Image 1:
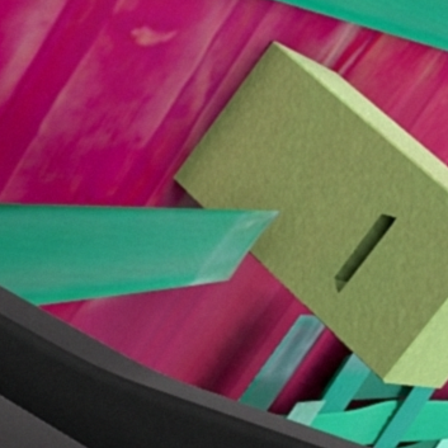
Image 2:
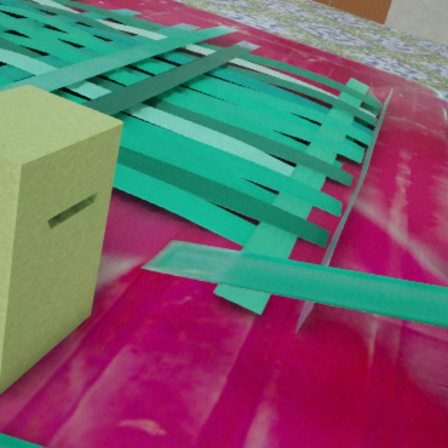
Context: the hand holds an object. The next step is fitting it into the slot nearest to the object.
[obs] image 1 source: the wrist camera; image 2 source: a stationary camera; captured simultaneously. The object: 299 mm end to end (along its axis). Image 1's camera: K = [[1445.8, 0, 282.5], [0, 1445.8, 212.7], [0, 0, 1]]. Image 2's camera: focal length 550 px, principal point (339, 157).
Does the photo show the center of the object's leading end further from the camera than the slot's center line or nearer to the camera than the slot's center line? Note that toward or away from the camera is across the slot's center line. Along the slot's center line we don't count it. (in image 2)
Further
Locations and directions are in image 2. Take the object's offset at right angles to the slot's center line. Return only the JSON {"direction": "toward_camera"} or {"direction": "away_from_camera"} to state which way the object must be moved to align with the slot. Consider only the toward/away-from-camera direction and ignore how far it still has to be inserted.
{"direction": "toward_camera"}
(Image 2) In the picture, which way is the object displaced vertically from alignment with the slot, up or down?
Down
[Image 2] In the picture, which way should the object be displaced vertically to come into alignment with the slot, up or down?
Up
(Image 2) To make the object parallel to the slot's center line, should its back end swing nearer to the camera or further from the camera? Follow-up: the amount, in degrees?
Further, 10°
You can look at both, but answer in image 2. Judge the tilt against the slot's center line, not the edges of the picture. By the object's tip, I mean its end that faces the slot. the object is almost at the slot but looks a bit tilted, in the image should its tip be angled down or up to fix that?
its tip should be angled up.
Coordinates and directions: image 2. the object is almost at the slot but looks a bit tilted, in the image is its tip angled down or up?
its tip is angled down.
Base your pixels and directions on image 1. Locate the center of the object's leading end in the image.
(254, 244)
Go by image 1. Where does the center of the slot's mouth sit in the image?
(362, 251)
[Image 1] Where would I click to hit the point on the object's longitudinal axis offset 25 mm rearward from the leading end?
(206, 246)
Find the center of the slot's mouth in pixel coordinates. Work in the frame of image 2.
(73, 210)
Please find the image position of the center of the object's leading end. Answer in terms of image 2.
(156, 253)
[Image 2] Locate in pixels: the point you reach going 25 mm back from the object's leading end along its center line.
(250, 271)
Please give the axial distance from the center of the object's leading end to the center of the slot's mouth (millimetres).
18.1 mm
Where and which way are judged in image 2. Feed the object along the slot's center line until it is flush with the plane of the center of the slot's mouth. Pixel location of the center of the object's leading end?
(92, 227)
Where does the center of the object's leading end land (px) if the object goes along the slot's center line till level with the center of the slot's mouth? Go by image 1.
(302, 257)
